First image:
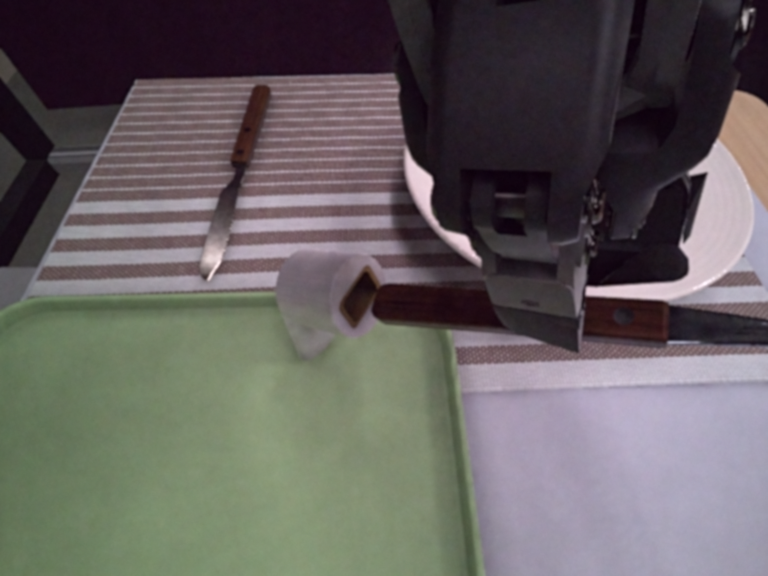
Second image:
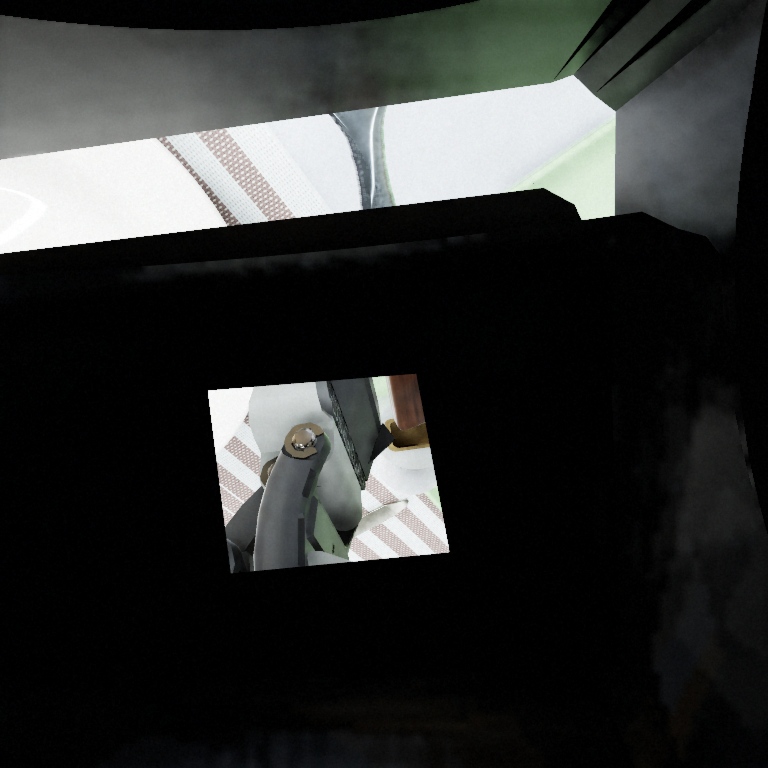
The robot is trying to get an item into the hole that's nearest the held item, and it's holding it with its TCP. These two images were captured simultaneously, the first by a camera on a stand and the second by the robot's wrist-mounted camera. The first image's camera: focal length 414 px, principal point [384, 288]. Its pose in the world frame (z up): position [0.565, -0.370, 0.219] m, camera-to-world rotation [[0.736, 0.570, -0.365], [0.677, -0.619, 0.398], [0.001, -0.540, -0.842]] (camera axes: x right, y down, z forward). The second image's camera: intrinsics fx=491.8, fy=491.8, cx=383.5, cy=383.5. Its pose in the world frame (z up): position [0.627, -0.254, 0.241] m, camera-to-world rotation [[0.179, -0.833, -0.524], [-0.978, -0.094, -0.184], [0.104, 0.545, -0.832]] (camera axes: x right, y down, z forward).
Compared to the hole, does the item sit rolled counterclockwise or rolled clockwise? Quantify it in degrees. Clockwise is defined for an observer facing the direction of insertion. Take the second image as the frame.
14° counterclockwise
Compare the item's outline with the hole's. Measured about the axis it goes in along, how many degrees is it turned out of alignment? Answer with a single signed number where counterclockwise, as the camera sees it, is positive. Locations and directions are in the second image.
+14 degrees
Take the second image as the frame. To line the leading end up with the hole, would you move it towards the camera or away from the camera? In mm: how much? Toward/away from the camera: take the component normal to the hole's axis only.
3 mm towards
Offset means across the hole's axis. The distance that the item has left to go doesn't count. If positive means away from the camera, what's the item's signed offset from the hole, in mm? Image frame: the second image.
+3 mm
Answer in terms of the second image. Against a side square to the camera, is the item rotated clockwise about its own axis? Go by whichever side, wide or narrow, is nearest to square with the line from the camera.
No
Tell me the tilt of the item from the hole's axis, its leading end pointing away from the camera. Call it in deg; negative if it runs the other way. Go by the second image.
1
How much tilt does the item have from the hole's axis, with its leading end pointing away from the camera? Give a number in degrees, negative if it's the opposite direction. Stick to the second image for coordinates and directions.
1
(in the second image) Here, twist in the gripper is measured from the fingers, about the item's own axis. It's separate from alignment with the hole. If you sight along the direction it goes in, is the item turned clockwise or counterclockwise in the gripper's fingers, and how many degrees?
Counterclockwise, 19 degrees
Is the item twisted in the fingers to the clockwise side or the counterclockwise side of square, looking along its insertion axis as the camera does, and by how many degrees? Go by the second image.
the counterclockwise side, 19 degrees
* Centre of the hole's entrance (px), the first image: [360, 296]
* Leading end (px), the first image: [377, 303]
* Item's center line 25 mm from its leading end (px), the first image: [432, 307]
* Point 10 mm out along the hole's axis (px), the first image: [379, 299]
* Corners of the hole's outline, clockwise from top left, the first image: [366, 268], [378, 288], [355, 324], [341, 305]
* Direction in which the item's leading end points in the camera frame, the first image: [-0.84, -0.05, 0.54]
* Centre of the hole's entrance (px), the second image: [413, 432]
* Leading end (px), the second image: [413, 419]
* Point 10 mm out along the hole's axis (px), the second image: [414, 422]
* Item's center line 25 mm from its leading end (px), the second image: [408, 391]
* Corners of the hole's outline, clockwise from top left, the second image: [389, 422], [433, 416], [438, 442], [393, 448]
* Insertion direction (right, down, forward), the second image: [0.02, 0.51, 0.86]
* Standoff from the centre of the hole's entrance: 8 mm
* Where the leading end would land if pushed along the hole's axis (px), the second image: [412, 426]
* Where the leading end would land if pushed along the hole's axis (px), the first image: [363, 300]
